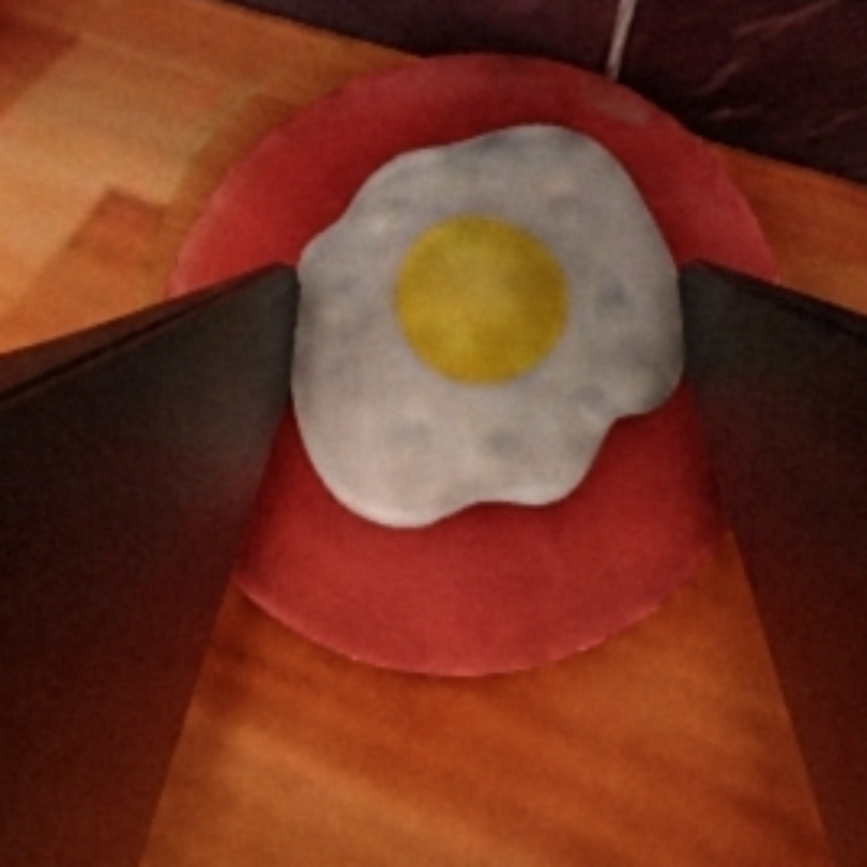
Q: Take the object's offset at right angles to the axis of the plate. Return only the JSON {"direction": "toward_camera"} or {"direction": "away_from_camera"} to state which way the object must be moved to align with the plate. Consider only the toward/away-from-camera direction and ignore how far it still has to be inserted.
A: {"direction": "away_from_camera"}

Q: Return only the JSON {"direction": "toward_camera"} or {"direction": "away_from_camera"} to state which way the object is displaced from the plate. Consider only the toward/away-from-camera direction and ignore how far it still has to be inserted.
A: {"direction": "toward_camera"}

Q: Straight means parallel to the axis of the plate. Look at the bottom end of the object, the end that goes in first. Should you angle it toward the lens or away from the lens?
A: toward

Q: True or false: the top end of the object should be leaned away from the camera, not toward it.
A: True
